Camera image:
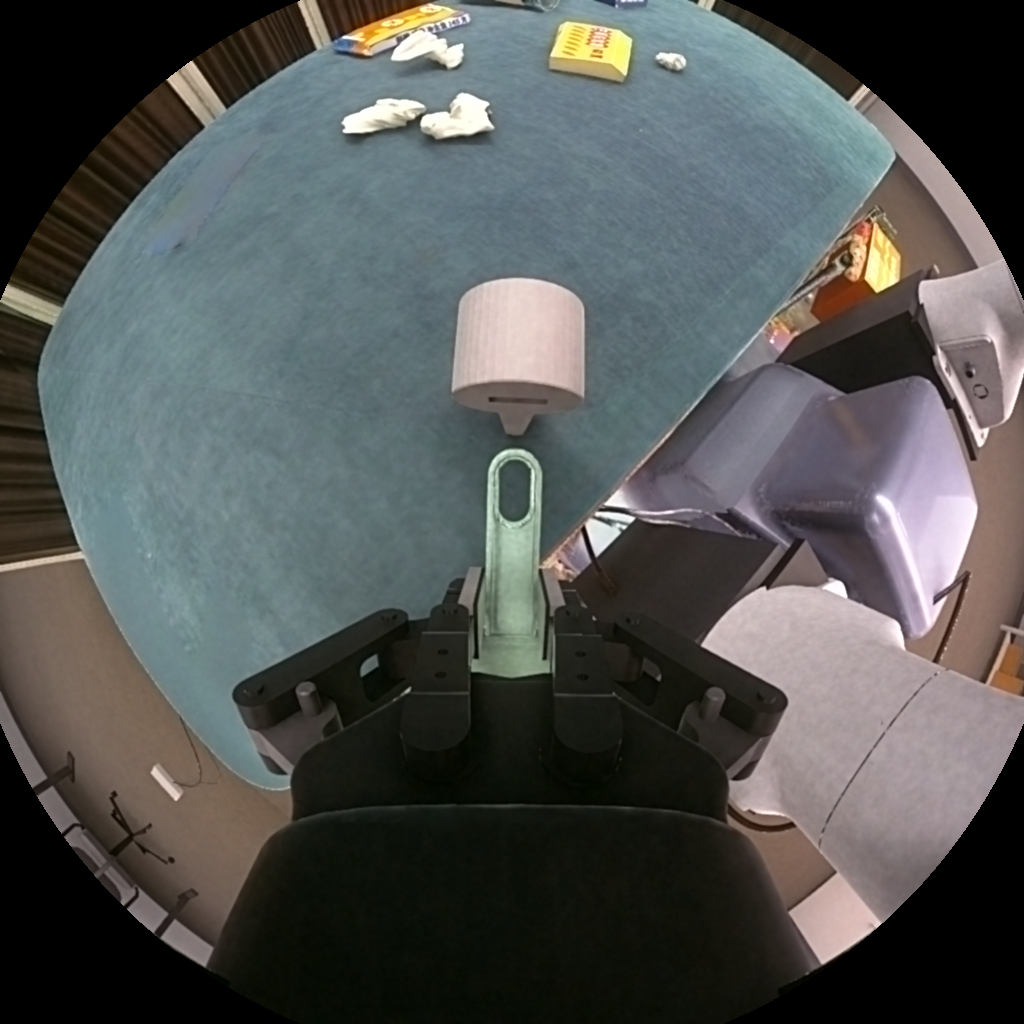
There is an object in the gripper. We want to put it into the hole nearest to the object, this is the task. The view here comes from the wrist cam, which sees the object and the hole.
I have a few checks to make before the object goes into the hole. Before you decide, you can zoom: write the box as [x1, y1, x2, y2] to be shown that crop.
[360, 380, 670, 690]
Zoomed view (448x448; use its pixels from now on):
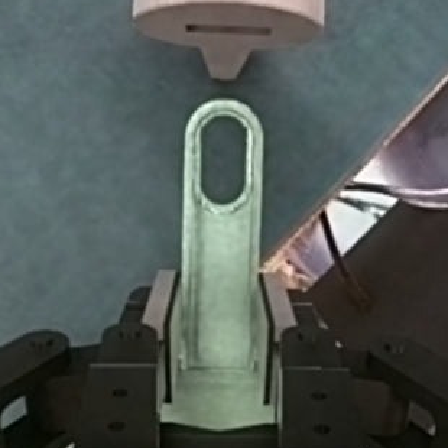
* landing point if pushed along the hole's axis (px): [228, 35]
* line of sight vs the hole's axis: 75.6°
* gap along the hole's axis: 17 mm
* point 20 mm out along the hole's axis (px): [224, 106]
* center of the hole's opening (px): [227, 29]
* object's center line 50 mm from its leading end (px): [219, 278]

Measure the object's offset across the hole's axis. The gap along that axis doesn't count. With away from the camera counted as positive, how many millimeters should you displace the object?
-6 mm

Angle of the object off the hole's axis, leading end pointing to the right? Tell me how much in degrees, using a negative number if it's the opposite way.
-0.6

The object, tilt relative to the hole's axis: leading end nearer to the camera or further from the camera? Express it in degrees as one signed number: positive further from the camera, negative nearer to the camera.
-10.3
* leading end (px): [225, 99]
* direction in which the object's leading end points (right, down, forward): [0.03, -0.98, -0.22]
